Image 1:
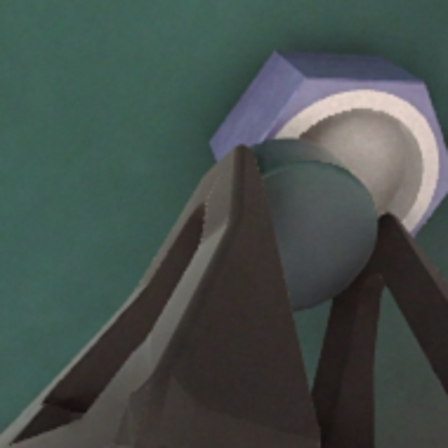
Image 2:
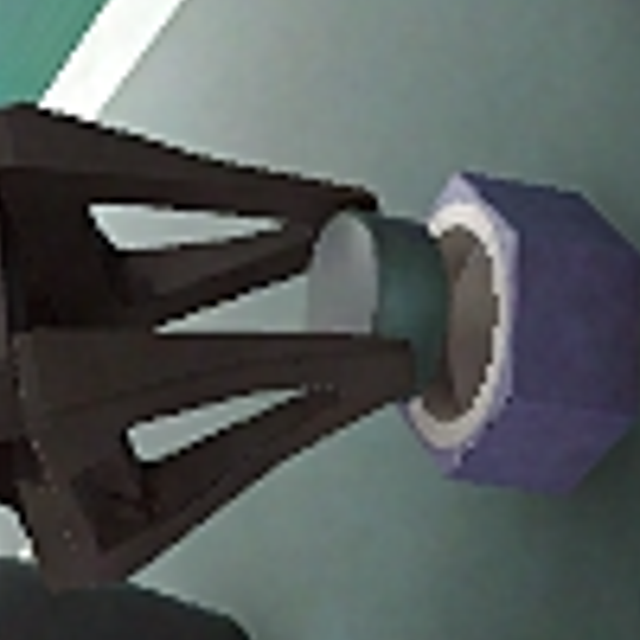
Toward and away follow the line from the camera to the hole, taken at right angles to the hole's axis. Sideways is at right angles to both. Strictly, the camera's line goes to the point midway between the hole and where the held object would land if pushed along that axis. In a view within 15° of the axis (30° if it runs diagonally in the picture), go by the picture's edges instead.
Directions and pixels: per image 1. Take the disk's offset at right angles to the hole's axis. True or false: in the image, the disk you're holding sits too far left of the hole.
True
